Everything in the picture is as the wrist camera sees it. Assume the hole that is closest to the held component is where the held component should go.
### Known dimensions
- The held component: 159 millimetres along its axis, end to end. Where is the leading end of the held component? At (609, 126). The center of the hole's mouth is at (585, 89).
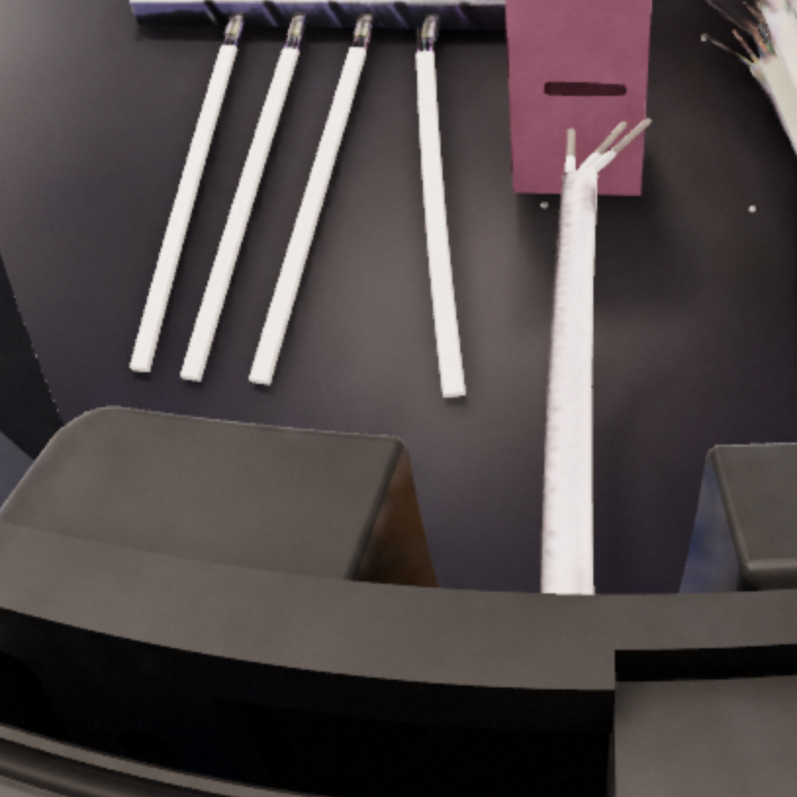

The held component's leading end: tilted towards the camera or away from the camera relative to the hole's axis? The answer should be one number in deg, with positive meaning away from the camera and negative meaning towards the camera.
0.0
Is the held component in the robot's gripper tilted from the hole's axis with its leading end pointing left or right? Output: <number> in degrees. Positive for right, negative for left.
-0.7
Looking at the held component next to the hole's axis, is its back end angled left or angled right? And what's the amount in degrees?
0.7° right
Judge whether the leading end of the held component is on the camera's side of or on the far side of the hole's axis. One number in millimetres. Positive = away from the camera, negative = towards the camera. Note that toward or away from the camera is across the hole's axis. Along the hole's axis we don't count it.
-8.3
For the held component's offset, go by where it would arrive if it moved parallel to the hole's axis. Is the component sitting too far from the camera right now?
No
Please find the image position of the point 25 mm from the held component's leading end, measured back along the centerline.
(610, 183)
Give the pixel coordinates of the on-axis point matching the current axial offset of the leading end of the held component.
(582, 150)
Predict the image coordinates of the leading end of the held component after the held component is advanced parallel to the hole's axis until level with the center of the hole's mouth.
(609, 66)
